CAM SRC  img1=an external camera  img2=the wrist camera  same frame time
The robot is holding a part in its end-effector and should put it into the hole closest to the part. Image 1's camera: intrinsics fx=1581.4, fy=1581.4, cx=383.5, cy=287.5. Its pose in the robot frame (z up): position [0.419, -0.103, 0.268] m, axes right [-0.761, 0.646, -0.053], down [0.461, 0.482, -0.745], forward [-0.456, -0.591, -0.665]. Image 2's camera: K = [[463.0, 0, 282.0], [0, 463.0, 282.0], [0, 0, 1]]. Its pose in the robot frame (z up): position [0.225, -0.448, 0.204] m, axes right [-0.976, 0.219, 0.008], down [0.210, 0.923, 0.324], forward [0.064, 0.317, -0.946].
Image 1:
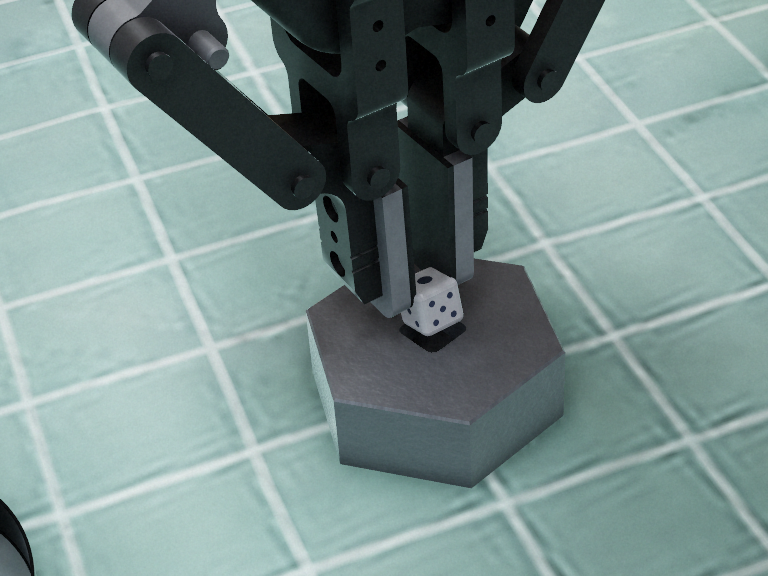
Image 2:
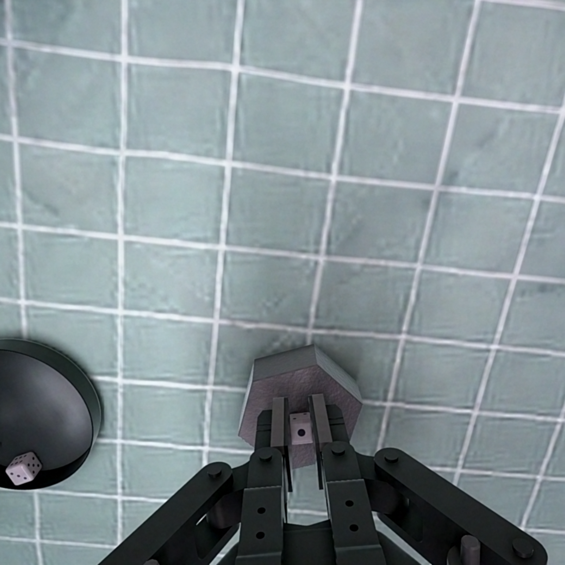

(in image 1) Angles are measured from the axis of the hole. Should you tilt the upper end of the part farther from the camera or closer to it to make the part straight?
closer

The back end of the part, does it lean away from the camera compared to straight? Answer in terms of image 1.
Yes

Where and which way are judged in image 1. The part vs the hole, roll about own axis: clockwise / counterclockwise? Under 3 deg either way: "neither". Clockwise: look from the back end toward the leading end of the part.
clockwise

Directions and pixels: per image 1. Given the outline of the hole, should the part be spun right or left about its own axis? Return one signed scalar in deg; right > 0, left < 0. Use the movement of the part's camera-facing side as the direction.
9.7

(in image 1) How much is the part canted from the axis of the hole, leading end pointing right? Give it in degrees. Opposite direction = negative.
8.5
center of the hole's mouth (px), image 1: (432, 329)
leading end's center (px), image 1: (434, 322)
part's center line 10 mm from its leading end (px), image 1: (426, 285)
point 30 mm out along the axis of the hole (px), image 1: (428, 231)
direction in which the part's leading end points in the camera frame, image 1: [0.20, 0.87, 0.46]
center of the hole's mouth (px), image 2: (300, 420)
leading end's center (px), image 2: (300, 423)
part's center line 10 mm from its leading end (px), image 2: (301, 431)
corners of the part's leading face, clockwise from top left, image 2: (287, 413), (311, 411), (313, 434), (290, 436)
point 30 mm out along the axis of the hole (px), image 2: (303, 463)
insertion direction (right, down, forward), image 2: [-0.01, -0.32, 0.95]
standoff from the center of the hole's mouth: 2.1 mm
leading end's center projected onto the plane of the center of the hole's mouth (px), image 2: (300, 421)
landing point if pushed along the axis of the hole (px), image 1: (434, 329)
